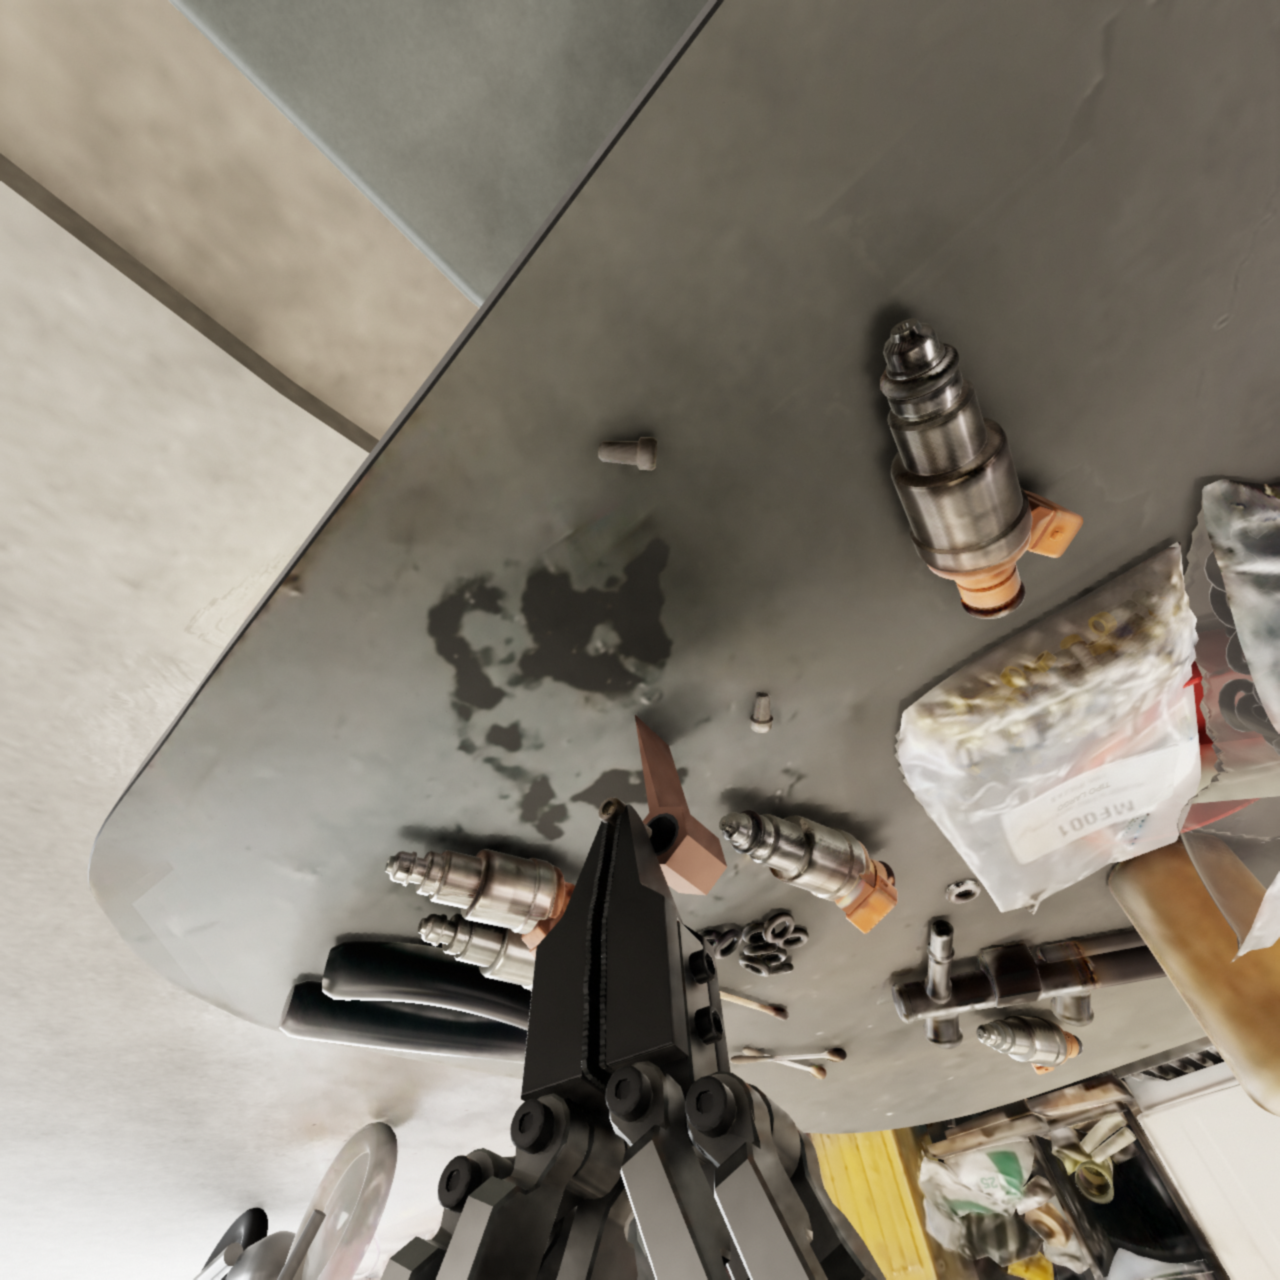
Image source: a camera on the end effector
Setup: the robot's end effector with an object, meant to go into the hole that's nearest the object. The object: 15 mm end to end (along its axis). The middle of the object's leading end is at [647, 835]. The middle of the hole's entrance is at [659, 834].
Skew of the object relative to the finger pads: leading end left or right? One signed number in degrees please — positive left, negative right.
-8
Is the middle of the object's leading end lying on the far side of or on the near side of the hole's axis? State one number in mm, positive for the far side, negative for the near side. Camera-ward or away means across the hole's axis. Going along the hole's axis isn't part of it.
0.6
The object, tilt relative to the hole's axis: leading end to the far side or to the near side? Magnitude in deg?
2 degrees to the near side
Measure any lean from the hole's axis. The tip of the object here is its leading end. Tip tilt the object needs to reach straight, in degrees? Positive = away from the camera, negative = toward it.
+2°
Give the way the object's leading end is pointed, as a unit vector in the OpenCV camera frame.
[0.62, 0.58, 0.53]
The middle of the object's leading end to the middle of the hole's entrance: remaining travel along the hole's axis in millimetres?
2.5 mm
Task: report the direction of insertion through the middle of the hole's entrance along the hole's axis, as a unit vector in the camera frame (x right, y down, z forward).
[0.57, 0.60, 0.56]
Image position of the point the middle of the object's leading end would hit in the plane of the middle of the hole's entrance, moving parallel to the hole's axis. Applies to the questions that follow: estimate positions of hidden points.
[653, 839]
